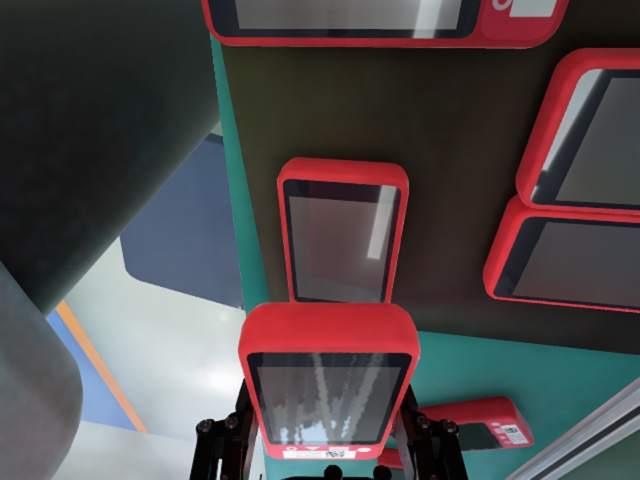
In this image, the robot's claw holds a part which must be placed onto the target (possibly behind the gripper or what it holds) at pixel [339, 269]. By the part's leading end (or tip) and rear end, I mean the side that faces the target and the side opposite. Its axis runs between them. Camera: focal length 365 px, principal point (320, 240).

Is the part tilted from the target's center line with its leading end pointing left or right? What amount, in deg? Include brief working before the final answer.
Leading end at (325, 372)
20 mm back along its center line: (326, 416)
If it were straight, that would be at (318, 414)
The difference has a component of 7.3 px right
At about 2.29 px/mm, that's 7.3 / 2.29 = 3.2 mm
Its rear end leans asin(3.2 / 20) = 9° that way, so its leading end points left
=> Left, 9°

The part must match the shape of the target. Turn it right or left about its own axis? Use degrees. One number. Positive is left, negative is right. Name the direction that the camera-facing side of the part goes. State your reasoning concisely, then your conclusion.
Across its leading end, its midline runs from (266, 372) to (384, 372)
Matched to the target, that would run from (266, 373) to (384, 371)
So it's rolled about 2° right
=> 2

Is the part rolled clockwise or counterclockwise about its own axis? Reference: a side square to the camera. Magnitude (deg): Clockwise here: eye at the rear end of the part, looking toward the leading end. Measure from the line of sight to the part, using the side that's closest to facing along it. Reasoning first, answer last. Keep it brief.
Across its leading end, its midline runs from (266, 372) to (384, 372)
Square to the camera, that would run from (266, 373) to (384, 371)
So it's rolled about 2° clockwise
=> Clockwise, 2°

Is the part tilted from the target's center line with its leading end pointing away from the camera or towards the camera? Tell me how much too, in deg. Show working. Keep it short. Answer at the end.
If it were straight, the part would be seen about 62° from end-on
It's seen about 64° from end-on
Its rear end leans 64 - 62 = 2° away from the camera, so its leading end points towards the camera
=> Towards, 2°

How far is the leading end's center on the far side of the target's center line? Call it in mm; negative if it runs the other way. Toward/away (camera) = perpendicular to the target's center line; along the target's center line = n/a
14.9

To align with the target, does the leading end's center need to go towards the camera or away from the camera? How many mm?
Towards, 14.9 mm
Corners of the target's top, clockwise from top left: (274, 172), (410, 181), (384, 337), (292, 326)
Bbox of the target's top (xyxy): [274, 172, 410, 337]
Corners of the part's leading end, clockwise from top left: (251, 298), (405, 299), (371, 418), (275, 418)
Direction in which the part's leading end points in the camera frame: [0.00, -0.69, 0.72]
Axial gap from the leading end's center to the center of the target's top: 54.3 mm
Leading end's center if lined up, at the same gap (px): (324, 355)
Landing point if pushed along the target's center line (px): (338, 287)
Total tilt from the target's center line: 9°
